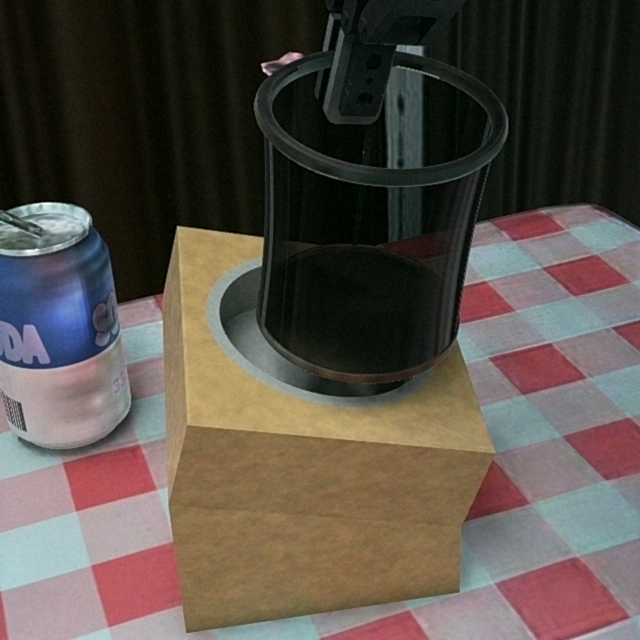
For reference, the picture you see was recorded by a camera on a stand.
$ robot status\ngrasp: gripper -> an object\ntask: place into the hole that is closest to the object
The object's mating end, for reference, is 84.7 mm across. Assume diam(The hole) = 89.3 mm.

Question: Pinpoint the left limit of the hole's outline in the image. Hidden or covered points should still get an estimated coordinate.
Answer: (222, 293)

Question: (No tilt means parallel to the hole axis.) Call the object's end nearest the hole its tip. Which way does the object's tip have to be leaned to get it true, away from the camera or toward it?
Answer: Toward

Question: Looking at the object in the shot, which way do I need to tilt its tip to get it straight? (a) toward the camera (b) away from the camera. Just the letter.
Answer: a

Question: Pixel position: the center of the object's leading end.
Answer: (357, 313)

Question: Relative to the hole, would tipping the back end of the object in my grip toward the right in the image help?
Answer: Yes

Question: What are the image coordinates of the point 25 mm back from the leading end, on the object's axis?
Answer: (363, 265)

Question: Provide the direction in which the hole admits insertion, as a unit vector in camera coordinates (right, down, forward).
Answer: [-0.24, 0.77, 0.59]

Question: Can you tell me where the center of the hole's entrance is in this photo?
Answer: (322, 325)

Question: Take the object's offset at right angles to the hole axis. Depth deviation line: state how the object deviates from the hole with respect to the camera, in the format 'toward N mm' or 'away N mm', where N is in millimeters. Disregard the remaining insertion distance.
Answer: toward 5 mm

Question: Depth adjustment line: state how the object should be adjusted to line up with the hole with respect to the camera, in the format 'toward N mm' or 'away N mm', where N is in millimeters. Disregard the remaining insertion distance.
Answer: away 5 mm

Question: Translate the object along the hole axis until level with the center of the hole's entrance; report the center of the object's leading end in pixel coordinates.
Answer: (348, 341)

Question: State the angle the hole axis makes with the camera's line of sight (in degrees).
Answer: 54

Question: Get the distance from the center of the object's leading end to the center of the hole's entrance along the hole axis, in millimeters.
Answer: 15

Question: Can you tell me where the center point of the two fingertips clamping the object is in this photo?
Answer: (348, 95)

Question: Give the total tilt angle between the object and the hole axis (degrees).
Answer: 10
